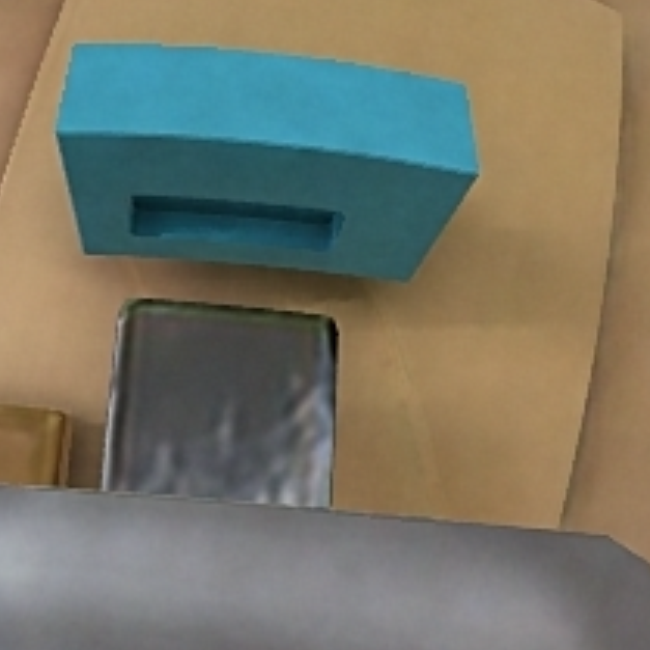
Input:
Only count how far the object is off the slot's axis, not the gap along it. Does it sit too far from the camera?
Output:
No.
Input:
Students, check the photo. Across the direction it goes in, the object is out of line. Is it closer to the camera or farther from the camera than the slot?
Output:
Closer
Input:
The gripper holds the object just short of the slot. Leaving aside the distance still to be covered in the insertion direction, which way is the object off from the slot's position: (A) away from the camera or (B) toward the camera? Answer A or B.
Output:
B
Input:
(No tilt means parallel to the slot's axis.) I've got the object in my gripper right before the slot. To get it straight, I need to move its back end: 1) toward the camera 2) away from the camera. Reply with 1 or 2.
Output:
1
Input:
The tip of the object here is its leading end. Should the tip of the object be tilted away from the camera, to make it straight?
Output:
Yes
